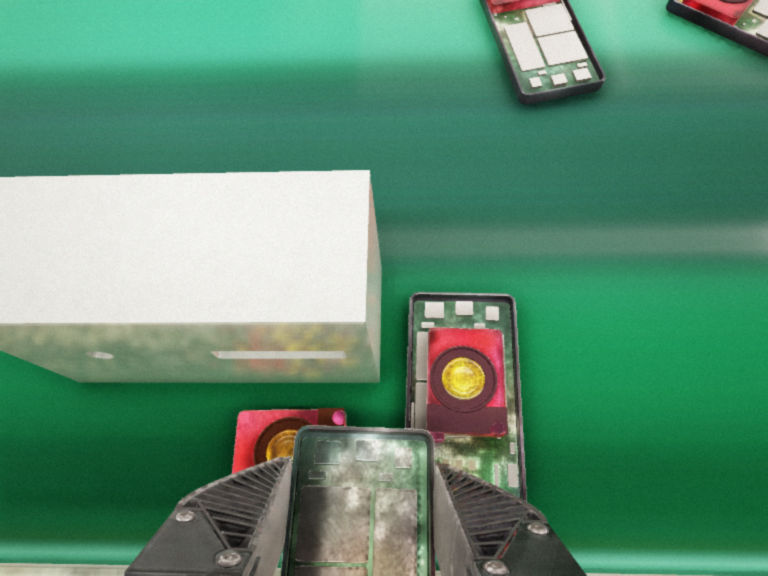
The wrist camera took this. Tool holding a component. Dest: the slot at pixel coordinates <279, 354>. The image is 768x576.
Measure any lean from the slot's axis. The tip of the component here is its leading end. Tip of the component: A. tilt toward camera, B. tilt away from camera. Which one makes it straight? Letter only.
A
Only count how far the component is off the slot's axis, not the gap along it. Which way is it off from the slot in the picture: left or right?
Right
